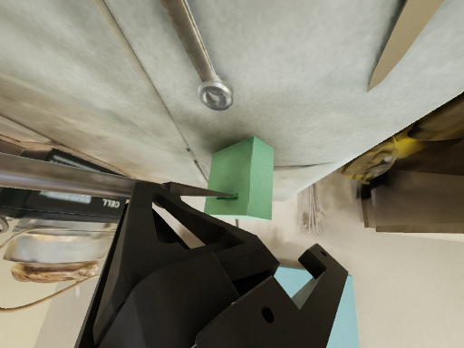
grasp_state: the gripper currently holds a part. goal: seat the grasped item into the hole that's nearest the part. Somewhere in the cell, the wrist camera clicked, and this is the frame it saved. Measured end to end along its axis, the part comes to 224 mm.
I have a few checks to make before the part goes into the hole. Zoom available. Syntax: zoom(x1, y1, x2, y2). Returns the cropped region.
zoom(70, 90, 270, 290)
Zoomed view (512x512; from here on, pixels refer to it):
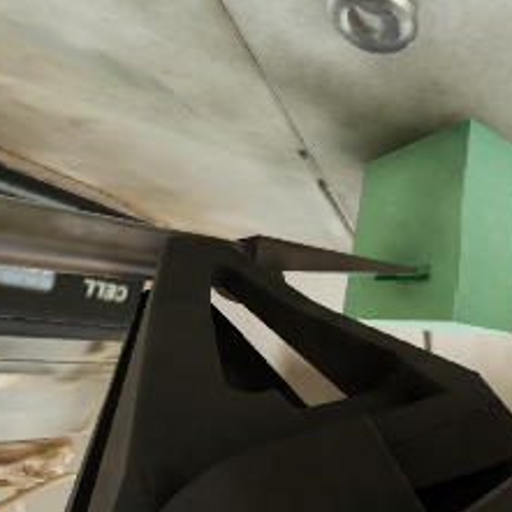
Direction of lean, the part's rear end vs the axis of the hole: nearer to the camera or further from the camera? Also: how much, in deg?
nearer, 6 deg
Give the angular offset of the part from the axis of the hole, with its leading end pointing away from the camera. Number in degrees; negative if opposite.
6
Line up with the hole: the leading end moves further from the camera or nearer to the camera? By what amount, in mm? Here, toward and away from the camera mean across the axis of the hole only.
nearer, 4 mm
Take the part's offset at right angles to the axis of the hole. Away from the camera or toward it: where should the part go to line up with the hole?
Toward it
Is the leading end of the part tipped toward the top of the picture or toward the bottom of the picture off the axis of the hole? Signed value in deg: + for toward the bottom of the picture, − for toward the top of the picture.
-4
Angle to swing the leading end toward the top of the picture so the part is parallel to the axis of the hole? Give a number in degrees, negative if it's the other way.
-4
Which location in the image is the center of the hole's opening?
(400, 275)
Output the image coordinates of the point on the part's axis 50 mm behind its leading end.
(266, 255)
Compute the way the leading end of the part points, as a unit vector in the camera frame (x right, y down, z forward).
[0.69, 0.20, 0.70]
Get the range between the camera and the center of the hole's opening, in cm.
16.6 cm
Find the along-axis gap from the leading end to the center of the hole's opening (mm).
3 mm
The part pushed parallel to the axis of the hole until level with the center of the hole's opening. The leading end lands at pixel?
(394, 274)
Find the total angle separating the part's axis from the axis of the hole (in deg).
8 deg
